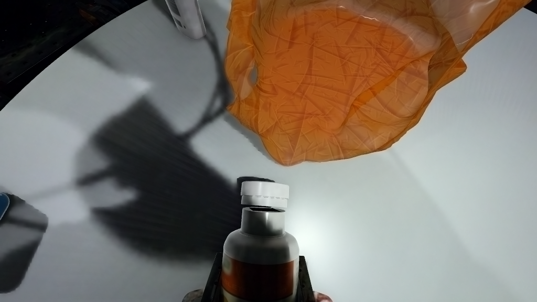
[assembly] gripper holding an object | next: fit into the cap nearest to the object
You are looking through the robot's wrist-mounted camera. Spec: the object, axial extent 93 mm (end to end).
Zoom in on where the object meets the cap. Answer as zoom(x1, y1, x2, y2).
zoom(160, 132, 330, 302)
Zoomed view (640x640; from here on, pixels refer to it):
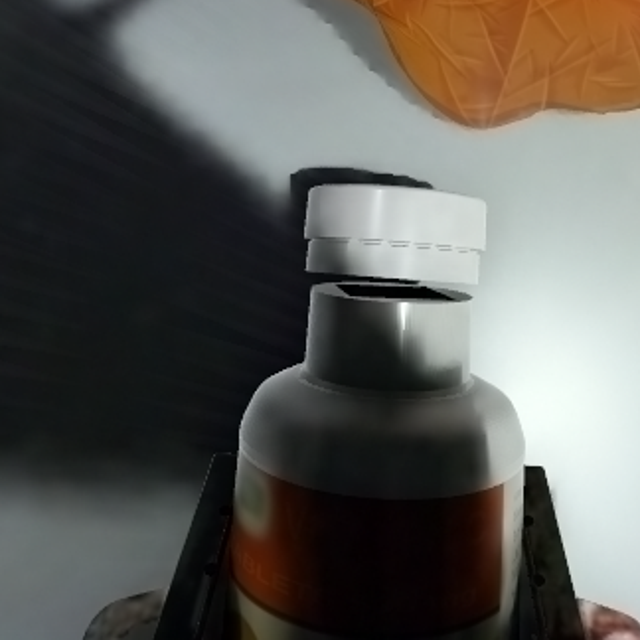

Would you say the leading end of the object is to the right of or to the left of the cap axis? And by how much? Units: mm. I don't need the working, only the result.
0.3 mm right

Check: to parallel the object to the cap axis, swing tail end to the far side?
No

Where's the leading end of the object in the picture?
(392,291)

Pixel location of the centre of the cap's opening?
(391,277)

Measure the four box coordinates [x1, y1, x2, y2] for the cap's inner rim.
[309, 271, 474, 283]

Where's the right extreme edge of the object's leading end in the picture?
(472,296)

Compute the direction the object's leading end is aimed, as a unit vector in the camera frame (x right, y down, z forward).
[0.06, -0.98, 0.20]

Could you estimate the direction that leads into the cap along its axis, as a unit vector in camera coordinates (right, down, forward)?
[0.07, -0.96, 0.28]

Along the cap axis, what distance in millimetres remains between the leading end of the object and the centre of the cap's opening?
2.7 mm

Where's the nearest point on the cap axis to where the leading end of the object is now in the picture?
(390,290)

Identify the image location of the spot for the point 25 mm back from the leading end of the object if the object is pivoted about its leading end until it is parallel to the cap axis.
(382,427)

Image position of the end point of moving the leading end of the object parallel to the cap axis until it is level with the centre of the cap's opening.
(393,277)

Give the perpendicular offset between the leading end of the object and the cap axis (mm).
8.3
